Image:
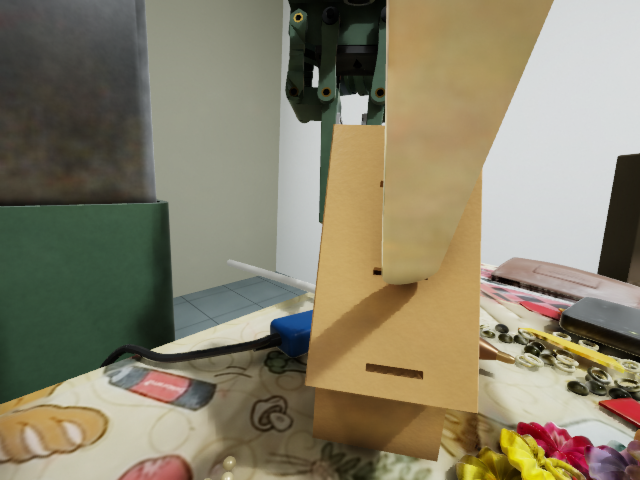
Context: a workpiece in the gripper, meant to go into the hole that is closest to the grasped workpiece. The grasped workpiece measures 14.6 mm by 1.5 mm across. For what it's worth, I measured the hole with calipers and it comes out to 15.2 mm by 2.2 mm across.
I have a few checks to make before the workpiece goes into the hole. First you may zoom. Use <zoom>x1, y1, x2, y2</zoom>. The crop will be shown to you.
<zoom>250, 170, 510, 430</zoom>
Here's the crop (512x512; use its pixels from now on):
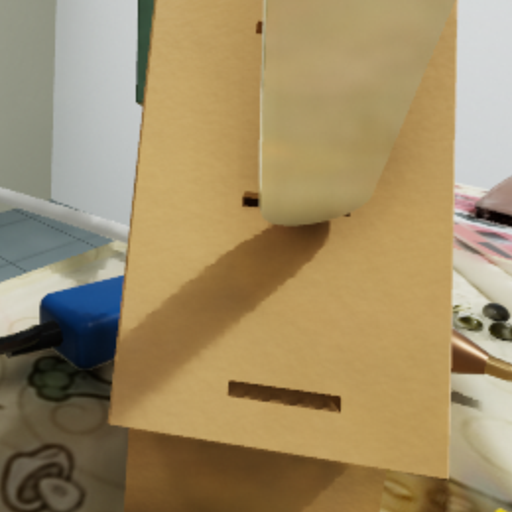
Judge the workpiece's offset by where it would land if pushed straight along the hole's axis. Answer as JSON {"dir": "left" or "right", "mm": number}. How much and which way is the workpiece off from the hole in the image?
{"dir": "right", "mm": 2}
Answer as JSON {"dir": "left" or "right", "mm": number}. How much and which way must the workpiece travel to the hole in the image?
{"dir": "left", "mm": 2}
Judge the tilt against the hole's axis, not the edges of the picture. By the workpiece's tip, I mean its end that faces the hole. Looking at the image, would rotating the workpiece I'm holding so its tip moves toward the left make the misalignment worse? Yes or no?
No
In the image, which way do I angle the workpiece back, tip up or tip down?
Tip up
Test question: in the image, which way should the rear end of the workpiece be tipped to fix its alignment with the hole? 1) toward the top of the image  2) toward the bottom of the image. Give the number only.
2
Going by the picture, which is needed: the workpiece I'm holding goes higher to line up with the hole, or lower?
higher
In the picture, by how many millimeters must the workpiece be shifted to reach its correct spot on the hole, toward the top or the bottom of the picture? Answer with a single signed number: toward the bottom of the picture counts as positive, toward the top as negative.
-2 mm
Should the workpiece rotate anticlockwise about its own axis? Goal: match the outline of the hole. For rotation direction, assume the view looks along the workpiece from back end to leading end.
no
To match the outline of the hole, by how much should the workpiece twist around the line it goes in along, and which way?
Clockwise, 15°.
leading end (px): (310, 218)
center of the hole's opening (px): (296, 203)
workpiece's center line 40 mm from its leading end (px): (347, 46)
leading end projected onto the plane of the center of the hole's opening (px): (310, 219)
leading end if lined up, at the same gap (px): (296, 203)
